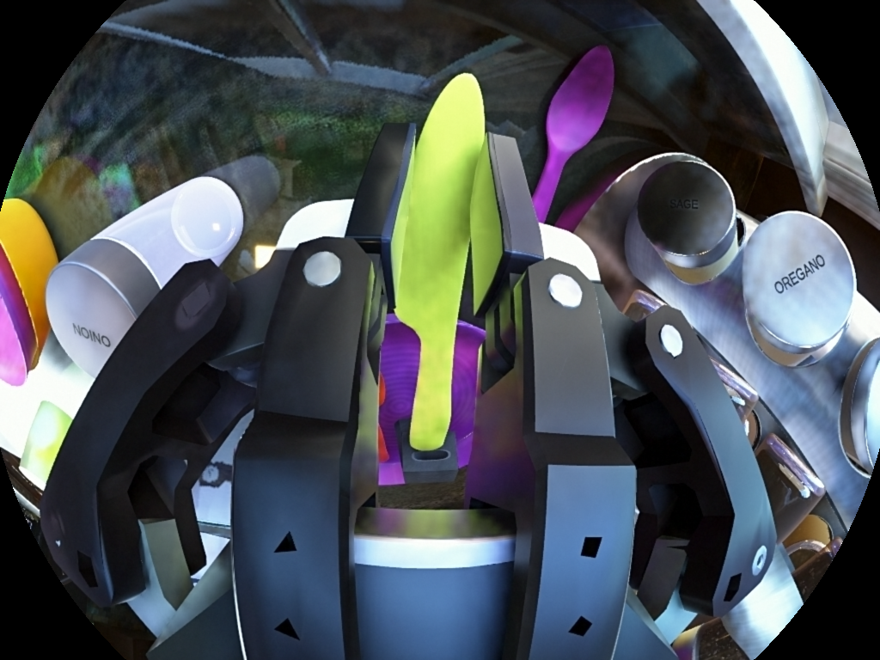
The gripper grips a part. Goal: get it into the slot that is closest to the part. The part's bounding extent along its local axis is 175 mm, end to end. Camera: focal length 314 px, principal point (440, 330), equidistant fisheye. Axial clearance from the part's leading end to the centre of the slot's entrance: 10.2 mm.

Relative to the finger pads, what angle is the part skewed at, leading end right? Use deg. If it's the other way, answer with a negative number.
+3
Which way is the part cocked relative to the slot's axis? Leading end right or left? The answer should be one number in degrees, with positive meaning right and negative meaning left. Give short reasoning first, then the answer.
Leading end at (426, 448)
50 mm back along its center line: (431, 403)
If it were straight, that would be at (429, 412)
The difference has a component of 1.0 px right
At about 2.23 px/mm, that's 1.0 / 2.23 = 0.4 mm
Its rear end leans asin(0.4 / 50) = 0° that way
=> 0
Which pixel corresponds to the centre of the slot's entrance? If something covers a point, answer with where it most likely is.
(431, 455)
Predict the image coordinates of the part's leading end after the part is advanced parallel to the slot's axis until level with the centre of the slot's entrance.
(426, 454)
